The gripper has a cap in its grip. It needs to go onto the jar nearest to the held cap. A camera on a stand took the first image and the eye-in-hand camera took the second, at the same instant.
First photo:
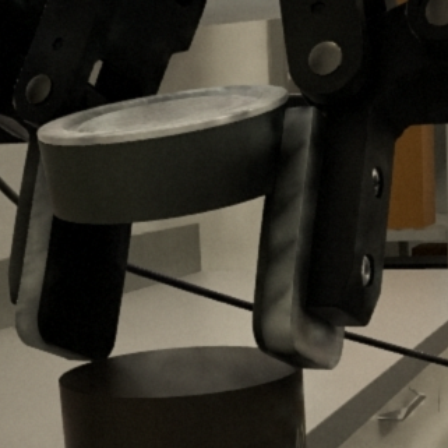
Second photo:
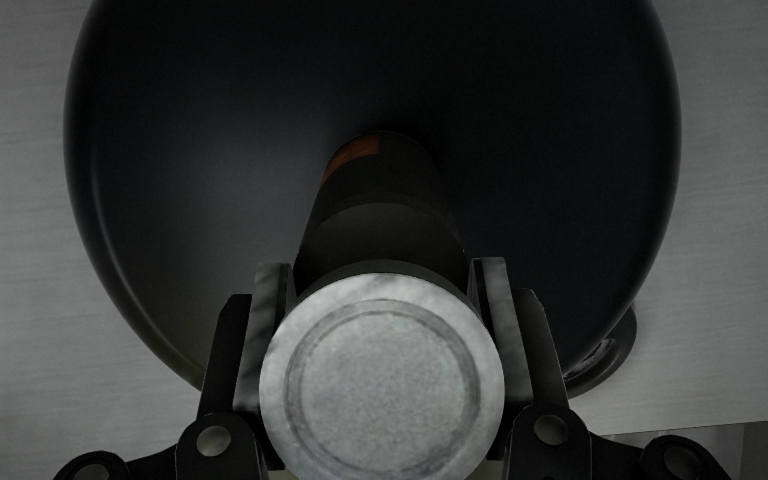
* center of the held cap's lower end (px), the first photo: [176, 188]
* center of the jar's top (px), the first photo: [181, 367]
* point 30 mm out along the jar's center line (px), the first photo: [169, 185]
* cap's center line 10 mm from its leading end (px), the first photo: [165, 127]
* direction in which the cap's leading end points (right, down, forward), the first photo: [0.15, 0.93, 0.34]
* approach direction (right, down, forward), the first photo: [0.05, 0.98, 0.17]
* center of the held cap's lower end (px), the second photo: [382, 369]
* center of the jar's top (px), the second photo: [381, 290]
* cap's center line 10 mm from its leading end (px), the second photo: [382, 388]
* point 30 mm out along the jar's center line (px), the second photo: [380, 358]
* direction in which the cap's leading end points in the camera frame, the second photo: [0.00, -0.14, 0.99]
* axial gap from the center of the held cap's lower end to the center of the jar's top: 29.4 mm
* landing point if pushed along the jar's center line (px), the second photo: [382, 300]
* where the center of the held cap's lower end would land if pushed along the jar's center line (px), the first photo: [186, 364]
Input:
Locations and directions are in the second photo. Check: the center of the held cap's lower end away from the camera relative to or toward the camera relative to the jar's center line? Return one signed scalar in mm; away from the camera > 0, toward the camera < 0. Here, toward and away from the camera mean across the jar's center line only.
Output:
2.5
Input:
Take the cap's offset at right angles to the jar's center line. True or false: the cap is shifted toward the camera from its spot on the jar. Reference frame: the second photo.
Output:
False
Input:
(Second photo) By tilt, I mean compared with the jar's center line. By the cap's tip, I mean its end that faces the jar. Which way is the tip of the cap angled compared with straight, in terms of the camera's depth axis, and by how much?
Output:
Away from the camera, 12°
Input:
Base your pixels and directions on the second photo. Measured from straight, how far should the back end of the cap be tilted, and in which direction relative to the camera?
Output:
12°, away from the camera
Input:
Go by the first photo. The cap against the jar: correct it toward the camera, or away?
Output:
toward the camera
